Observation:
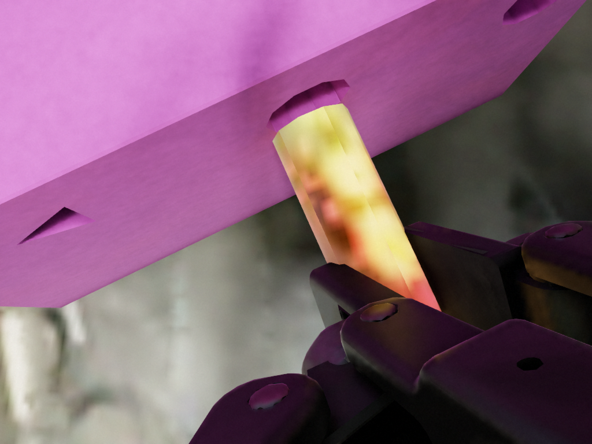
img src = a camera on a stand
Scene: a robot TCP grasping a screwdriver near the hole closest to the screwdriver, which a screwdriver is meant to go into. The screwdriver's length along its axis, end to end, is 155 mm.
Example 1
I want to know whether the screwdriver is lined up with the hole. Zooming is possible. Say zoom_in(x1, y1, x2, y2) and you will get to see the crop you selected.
zoom_in(170, 20, 450, 300)
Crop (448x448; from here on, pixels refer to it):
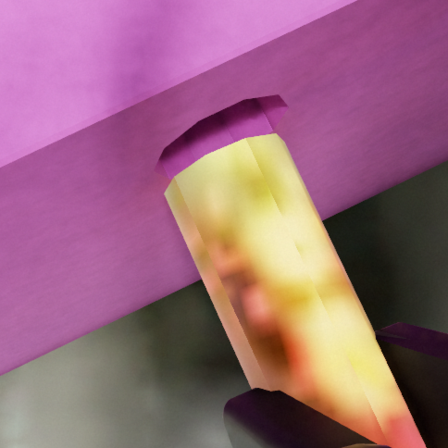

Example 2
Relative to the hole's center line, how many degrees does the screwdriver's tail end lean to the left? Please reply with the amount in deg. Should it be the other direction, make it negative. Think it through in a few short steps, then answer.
Leading end at [223, 165]
30 mm back along its center line: [315, 366]
If it were straight, that would be at [324, 362]
The difference has a component of 10.5 px to the left
At about 7.6 px/mm, that's 10.5 / 7.6 = 1.4 mm
Its tail end leans asin(1.4 / 30) = 3° that way, so its leading end points to the right
Answer: 3

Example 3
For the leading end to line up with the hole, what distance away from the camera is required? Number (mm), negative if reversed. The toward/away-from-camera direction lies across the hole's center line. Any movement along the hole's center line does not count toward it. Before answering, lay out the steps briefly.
Leading end at [223, 165], hole at [221, 138]
Gap along the axis ≈ 2.0 mm
Pushed straight in, it lands at [217, 153]
Its miss has a component of 10.3 px further from the camera
Scale that way ≈ 2.34 px/mm
Offset = 10.3 / 2.34 = 4.4 mm
Answer: -4.4

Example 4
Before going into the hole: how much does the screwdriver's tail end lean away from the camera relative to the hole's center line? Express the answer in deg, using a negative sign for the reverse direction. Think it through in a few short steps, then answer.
If it were straight, the screwdriver would be seen about 73° from end-on
It's seen about 76° from end-on
Its tail end leans 76 - 73 = 3° further from the camera, so its leading end points nearer to the camera
Answer: 3
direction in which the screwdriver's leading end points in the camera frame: [-0.40, -0.91, 0.11]
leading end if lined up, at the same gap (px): [228, 152]
